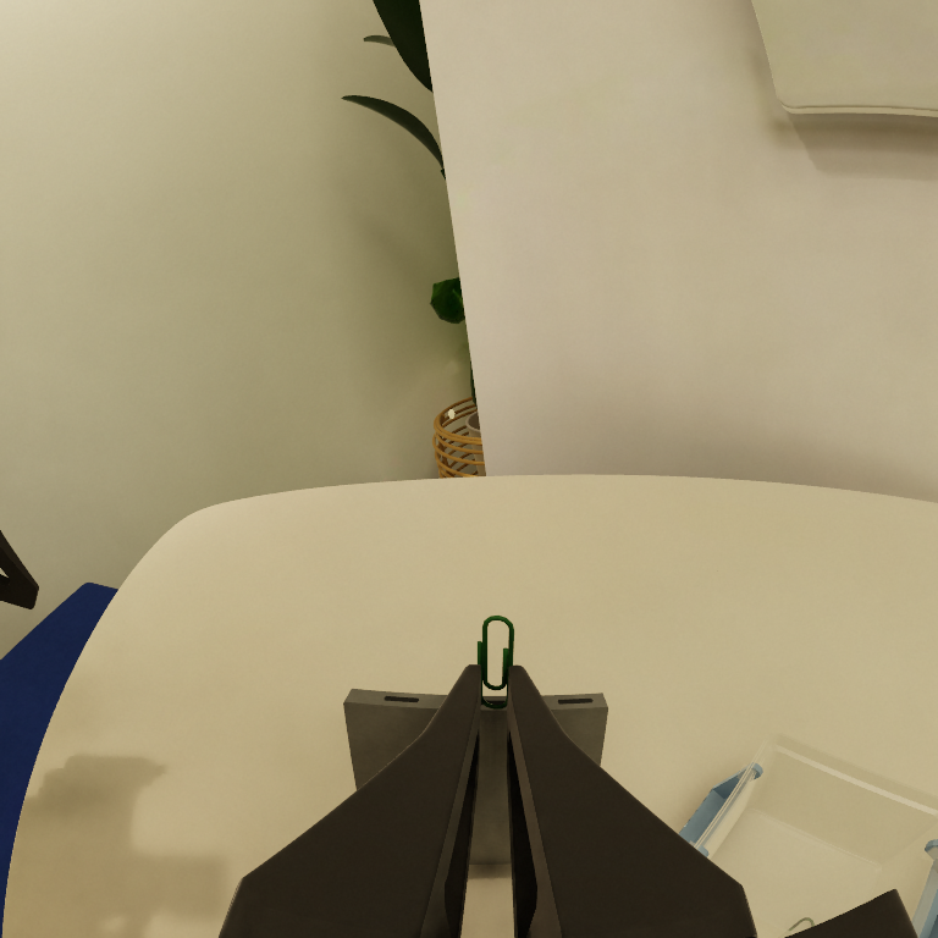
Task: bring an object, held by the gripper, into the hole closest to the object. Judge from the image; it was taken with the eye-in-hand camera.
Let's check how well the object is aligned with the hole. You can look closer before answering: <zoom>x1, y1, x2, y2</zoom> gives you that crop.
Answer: <zoom>400, 570, 590, 760</zoom>
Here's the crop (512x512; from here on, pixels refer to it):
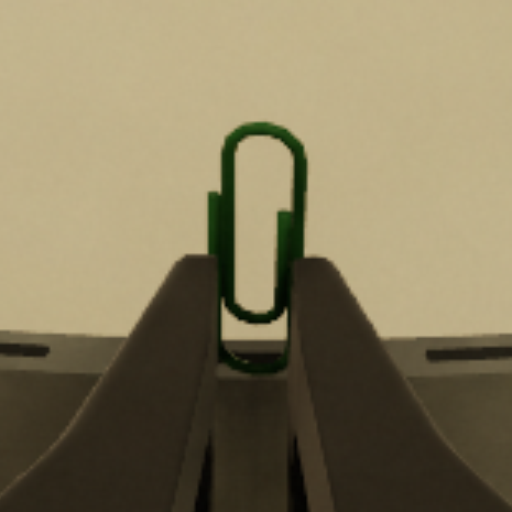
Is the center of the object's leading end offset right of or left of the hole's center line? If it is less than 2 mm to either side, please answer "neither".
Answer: neither
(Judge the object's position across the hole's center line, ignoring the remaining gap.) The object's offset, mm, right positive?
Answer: 1.5 mm
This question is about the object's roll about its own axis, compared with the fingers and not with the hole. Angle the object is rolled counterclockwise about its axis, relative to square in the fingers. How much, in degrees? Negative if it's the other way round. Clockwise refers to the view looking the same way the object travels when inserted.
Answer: -11
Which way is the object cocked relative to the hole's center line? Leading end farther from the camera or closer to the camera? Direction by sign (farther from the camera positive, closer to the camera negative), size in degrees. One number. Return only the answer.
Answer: 15
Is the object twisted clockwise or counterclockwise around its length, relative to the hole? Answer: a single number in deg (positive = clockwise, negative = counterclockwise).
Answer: 11
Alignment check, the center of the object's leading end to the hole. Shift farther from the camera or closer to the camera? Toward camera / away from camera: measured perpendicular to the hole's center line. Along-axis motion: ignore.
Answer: Farther
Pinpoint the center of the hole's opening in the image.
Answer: (236, 358)
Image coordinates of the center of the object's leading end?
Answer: (252, 374)
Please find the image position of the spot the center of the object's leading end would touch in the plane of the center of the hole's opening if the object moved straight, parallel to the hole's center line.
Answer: (252, 395)
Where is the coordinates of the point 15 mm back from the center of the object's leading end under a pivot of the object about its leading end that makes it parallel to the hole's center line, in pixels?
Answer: (254, 230)
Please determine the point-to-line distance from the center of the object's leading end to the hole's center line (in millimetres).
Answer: 6.8
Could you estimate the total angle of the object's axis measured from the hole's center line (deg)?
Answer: 15
